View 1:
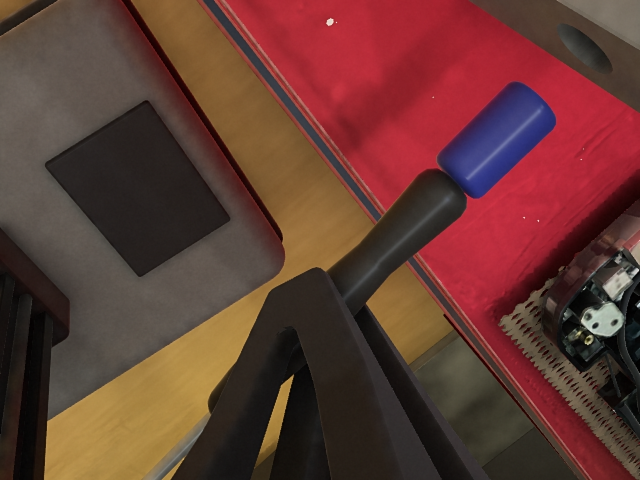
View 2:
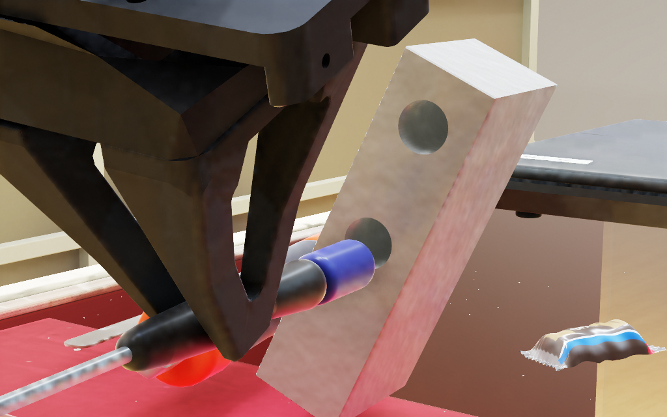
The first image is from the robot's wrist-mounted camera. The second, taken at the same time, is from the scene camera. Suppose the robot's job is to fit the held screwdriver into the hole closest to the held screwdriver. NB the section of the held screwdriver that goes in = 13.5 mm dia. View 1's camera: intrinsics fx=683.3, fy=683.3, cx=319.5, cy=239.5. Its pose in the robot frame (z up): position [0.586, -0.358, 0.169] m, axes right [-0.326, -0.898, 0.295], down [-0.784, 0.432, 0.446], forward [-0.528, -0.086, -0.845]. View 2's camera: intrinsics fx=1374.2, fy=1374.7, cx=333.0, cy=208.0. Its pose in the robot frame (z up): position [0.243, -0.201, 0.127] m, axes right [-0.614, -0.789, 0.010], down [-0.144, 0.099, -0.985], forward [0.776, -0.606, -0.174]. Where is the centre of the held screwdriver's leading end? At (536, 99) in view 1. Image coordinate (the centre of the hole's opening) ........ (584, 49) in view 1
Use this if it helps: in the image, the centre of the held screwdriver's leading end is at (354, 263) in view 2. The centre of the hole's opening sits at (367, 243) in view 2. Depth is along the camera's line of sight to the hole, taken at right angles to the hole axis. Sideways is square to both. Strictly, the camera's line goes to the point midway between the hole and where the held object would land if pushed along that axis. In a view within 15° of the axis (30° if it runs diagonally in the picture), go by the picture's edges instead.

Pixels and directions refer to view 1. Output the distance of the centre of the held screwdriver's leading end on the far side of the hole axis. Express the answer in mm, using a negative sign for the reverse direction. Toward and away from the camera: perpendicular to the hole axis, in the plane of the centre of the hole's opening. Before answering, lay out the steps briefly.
View 1: leading end at (536, 99), hole at (584, 49)
View 2: leading end at (354, 263), hole at (367, 243)
Let g be the gap along the axis, d the offset away from view 1's camera, and s the offset to the right in view 1
s ≈ 0.2 mm
In view 1 it looks 13.1 mm out along the axis: 0.96 g + 0.29 d = 13.1
In view 2 it looks 3.6 mm across the axis (down is positive): 0.98 d - 0.2 s = 3.6
Solving: g = 12.5 mm, d = 3.7 mm
So: 3.7
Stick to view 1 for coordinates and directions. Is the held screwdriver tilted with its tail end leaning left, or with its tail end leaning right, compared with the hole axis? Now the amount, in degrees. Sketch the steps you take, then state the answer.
Leading end at (536, 99)
50 mm back along its center line: (367, 267)
If it were straight, that would be at (370, 270)
The difference has a component of 3.6 px left
At about 4.59 px/mm, that's 3.6 / 4.59 = 0.8 mm
Its tail end leans asin(0.8 / 50) = 1° that way, so its leading end points right
So: left, 1°
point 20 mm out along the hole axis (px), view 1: (512, 123)
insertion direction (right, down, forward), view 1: [0.68, -0.72, -0.14]
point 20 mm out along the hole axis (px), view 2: (333, 256)
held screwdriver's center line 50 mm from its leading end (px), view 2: (254, 303)
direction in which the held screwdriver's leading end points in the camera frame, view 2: [0.48, -0.15, 0.86]
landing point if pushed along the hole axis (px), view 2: (375, 254)
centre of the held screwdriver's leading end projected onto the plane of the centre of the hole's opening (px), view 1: (580, 54)
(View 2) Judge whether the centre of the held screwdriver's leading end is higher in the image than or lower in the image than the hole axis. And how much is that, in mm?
lower, 3.6 mm
